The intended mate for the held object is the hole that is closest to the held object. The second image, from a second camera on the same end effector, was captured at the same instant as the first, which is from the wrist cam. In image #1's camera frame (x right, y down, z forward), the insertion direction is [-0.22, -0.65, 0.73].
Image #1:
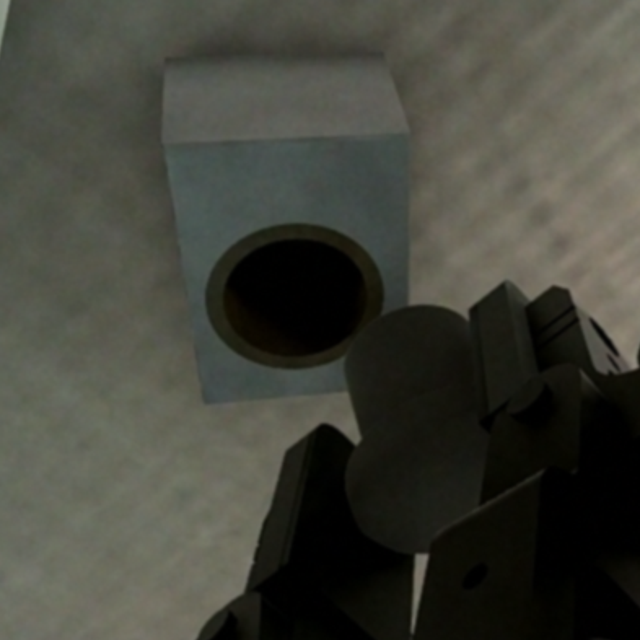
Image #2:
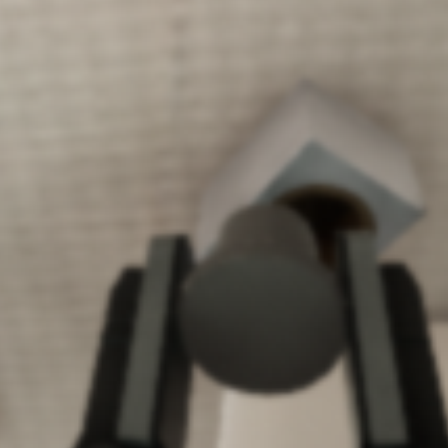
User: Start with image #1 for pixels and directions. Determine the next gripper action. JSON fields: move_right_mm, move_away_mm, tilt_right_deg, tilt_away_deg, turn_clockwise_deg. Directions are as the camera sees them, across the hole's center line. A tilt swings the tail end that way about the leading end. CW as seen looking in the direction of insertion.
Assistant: {"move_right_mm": -15.8, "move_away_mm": -2.4, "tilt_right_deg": -5, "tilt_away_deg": -7, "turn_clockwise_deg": 0}
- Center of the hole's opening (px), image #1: [296, 300]
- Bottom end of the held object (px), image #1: [409, 353]
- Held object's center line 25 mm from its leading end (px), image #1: [456, 475]
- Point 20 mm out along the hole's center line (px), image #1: [306, 377]
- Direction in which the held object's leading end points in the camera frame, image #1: [-0.31, -0.71, 0.63]
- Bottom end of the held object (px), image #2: [266, 243]
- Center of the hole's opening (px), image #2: [317, 231]
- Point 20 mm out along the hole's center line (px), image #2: [323, 292]
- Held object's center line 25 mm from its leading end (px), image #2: [262, 320]
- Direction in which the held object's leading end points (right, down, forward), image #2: [0.10, -0.32, 0.94]
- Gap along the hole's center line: 15.8 mm
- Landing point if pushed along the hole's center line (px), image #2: [266, 198]
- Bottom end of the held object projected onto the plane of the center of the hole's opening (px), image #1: [394, 294]
